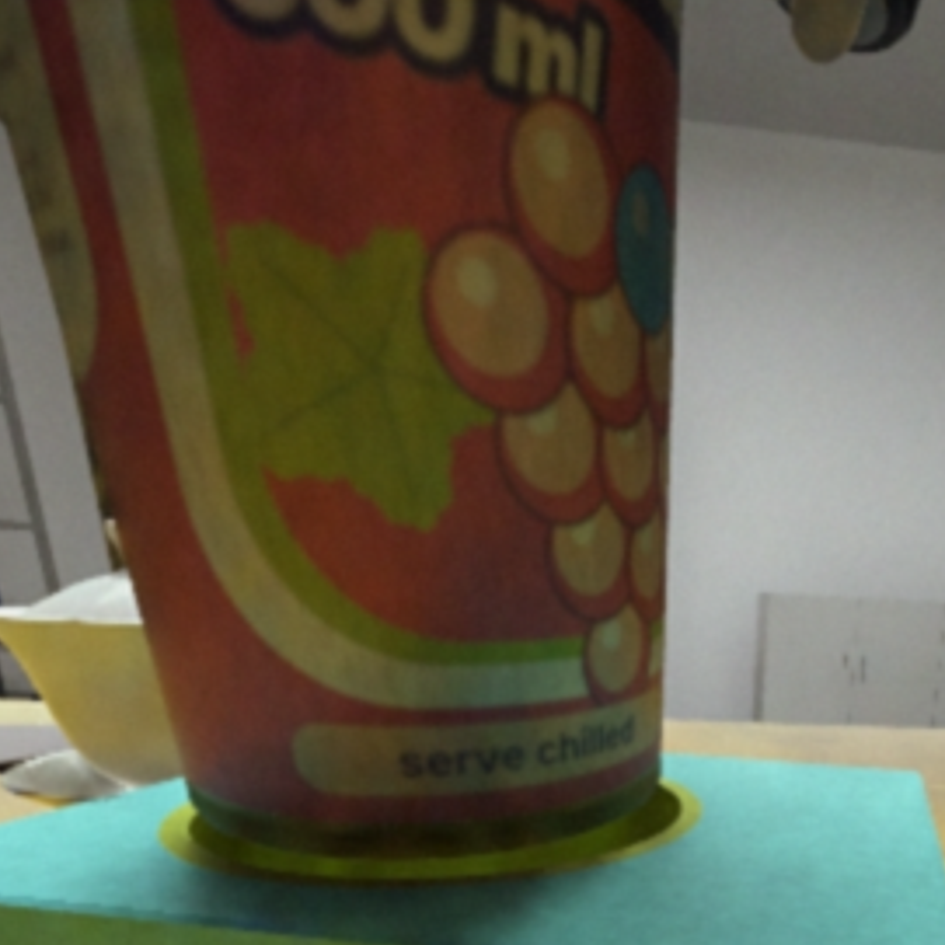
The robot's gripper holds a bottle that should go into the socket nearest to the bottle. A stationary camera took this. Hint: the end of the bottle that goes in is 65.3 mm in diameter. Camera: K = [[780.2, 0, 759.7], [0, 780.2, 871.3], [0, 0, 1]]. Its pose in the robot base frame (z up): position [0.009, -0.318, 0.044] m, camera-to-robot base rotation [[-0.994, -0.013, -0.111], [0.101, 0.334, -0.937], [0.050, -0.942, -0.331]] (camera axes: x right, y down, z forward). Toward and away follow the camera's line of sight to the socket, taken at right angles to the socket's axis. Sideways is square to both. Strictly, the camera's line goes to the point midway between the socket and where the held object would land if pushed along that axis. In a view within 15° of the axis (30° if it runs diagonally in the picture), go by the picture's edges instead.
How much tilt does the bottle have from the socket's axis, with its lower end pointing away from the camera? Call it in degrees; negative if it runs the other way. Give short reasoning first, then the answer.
If it were straight, the bottle would be seen about 78° from end-on
It's seen about 71° from end-on
Its back end leans 78 - 71 = 7° towards the camera, so its lower end points away from the camera
Answer: 7
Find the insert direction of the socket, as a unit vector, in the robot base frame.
[0.00, 0.00, -1.00]
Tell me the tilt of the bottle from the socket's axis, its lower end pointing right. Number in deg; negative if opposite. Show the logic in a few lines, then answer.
Lower end at [447, 770]
50 mm back along its center line: [406, 390]
If it were straight, that would be at [416, 397]
The difference has a component of 8.9 px left
At about 8.56 px/mm, that's 8.9 / 8.56 = 1.0 mm
Its back end leans asin(1.0 / 50) = 1° that way, so its lower end points right
Answer: 1
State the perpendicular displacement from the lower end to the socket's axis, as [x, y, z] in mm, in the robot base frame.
[-1.3, -0.3, 0.0]
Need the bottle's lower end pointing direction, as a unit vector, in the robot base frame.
[0.01, -0.12, -0.99]
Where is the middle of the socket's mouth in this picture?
[459, 802]
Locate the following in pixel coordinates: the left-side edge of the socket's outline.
[195, 813]
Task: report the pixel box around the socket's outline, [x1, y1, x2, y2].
[188, 758, 682, 878]
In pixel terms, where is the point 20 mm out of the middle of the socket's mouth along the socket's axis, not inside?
[449, 670]
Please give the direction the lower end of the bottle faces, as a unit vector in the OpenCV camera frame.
[-0.07, 0.89, 0.44]
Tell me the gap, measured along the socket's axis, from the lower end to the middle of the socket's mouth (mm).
5.1
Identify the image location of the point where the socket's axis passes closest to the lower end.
[456, 770]
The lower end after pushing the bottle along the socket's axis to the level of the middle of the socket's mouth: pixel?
[450, 802]
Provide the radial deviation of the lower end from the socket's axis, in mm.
1.3
